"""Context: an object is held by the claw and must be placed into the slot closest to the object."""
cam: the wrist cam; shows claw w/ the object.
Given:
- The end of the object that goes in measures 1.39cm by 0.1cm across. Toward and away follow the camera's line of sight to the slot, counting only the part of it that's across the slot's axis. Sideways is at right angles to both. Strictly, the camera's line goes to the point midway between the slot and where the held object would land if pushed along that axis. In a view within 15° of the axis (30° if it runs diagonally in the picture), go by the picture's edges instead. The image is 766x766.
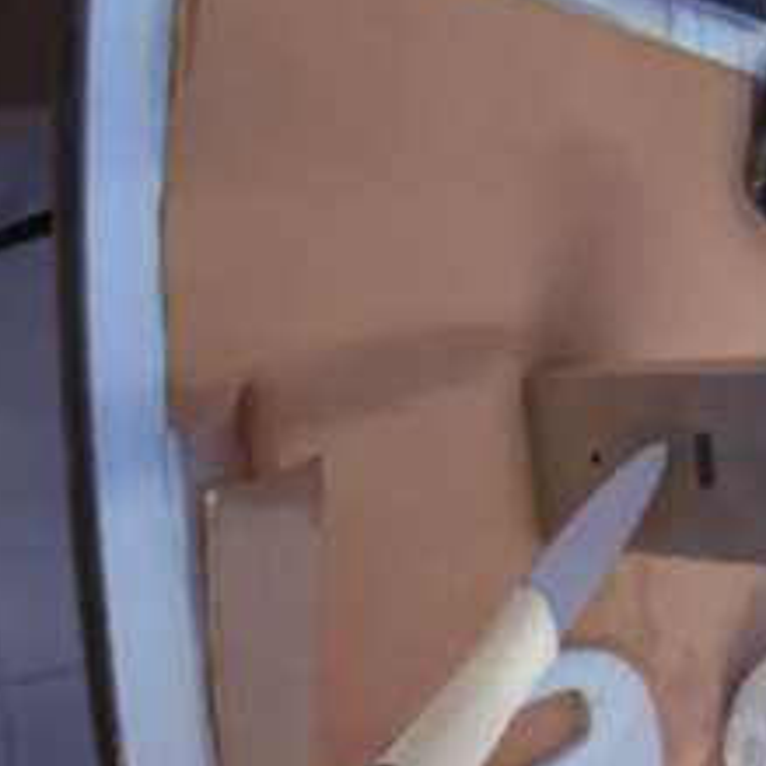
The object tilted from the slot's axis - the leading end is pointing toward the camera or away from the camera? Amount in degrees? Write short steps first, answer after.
Leading end at [665, 446]
50 mm back along its center line: [612, 518]
If it were straight, that would be at [568, 487]
The difference has a component of 23.1 px toward the camera
At about 2.94 px/mm, that's 23.1 / 2.94 = 7.9 mm
Its back end leans asin(7.9 / 50) = 9° that way, so its leading end points away from the camera
=> away, 9 deg
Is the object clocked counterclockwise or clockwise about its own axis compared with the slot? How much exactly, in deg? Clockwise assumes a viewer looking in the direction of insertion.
clockwise, 2 deg
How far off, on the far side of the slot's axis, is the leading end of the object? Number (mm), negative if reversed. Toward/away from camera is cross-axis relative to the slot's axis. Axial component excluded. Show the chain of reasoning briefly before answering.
Leading end at [665, 446], slot at [704, 462]
Gap along the axis ≈ 8.4 mm
Pushed straight in, it lands at [679, 440]
Its miss has a component of 14.2 px away from the camera
Scale that way ≈ 2.7 px/mm
Offset = 14.2 / 2.7 = 5.3 mm
=> 5.3
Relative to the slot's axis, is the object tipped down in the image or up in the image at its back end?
down
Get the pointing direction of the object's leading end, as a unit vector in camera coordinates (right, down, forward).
[0.49, -0.34, 0.80]
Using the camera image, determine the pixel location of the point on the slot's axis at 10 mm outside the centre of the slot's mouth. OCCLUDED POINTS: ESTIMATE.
[688, 470]
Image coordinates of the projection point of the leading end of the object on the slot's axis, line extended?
[691, 468]
